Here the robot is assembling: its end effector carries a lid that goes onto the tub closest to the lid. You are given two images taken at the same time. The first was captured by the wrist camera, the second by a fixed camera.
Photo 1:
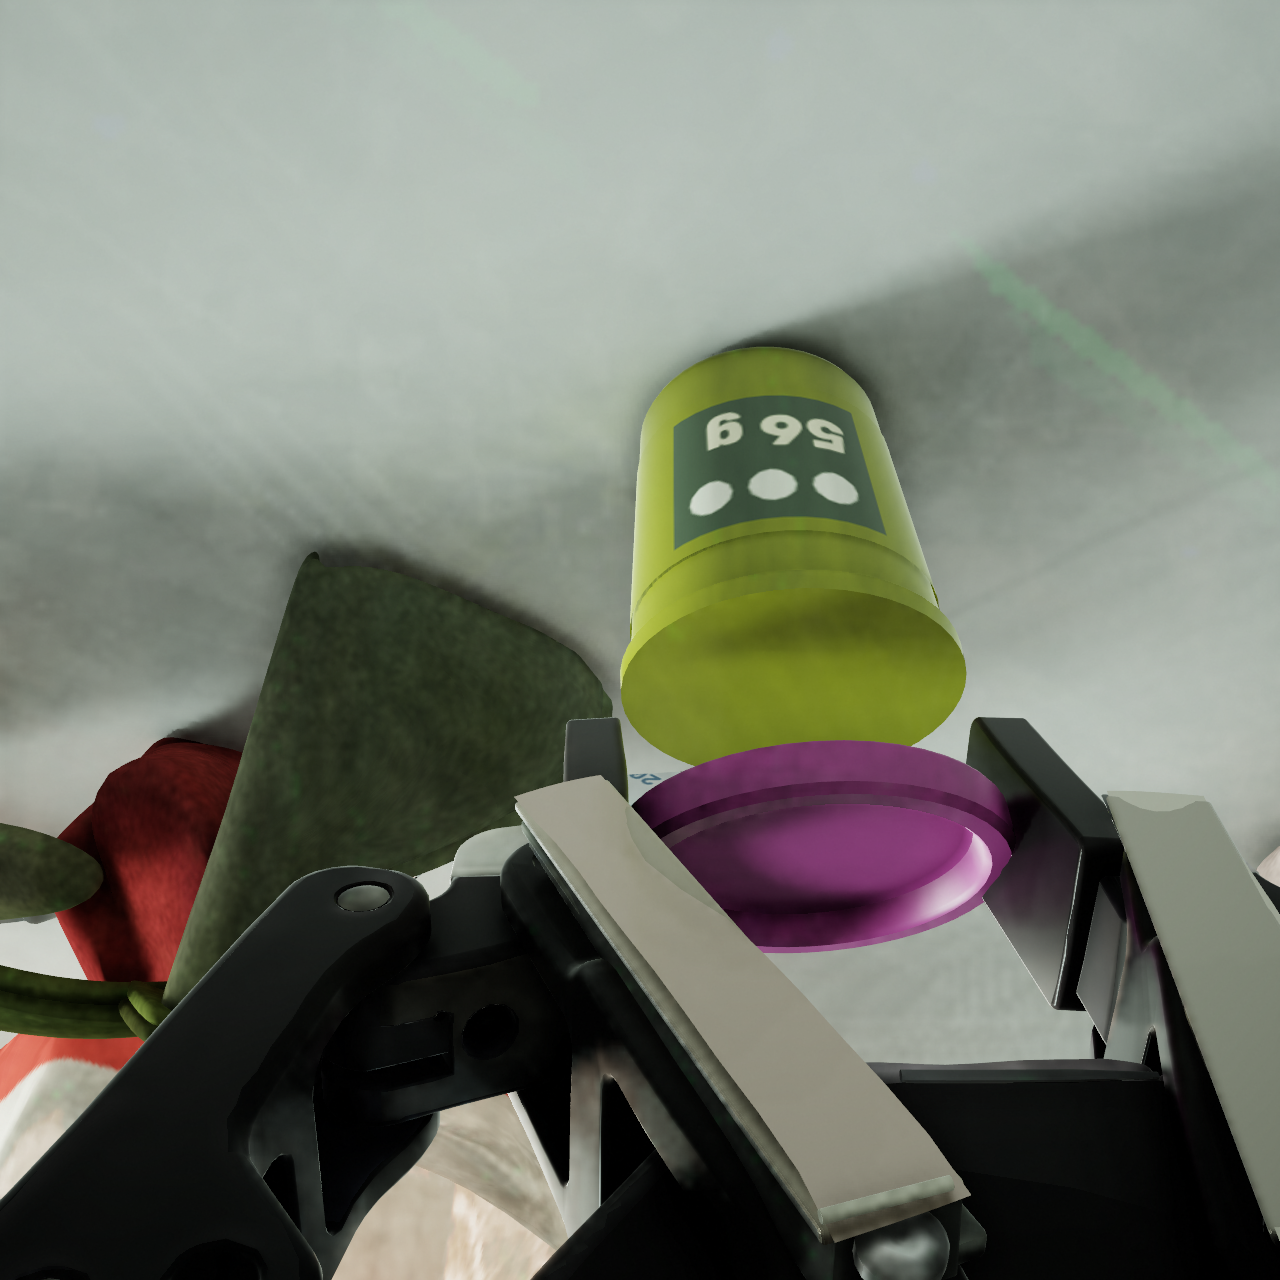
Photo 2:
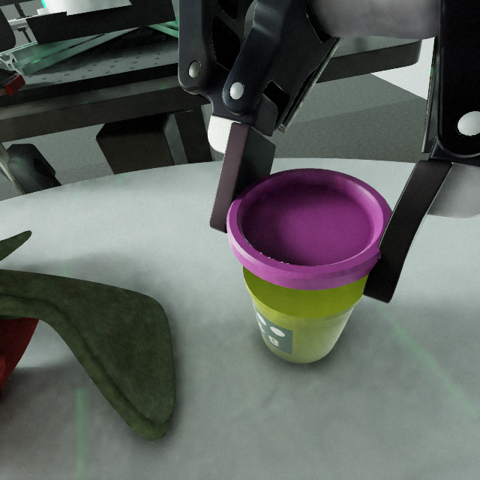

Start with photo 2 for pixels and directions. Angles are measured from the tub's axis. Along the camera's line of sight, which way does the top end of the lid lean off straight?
Toward the camera
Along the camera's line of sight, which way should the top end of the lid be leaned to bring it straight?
Away from the camera
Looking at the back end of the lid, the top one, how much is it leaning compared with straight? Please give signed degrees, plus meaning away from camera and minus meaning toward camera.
-2°
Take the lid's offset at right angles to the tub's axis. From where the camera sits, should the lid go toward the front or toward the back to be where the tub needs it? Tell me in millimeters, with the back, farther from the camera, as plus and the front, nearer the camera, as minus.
+2.2 mm
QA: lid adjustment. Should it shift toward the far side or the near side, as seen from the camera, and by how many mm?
Far side, 2.2 mm
